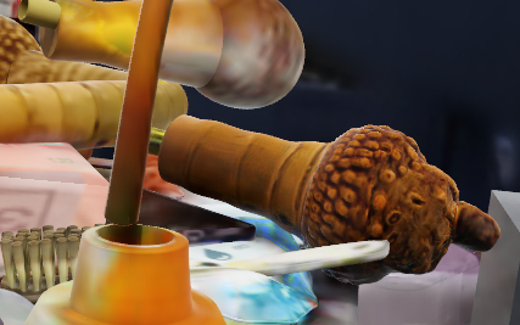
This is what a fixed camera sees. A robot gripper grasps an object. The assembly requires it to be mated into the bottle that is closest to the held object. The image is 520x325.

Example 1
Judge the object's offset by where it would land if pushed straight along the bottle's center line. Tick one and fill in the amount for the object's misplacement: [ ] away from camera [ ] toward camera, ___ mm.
Away from camera, 4.2 mm
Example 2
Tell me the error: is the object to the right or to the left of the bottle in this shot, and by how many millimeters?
To the left, 3.3 millimeters
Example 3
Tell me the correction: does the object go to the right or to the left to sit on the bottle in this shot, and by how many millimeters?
To the right, 3.3 millimeters
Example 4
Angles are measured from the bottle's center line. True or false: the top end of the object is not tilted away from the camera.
True
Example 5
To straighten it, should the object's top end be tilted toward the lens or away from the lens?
Away from the lens, 4 degrees.
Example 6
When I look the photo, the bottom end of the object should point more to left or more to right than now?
right
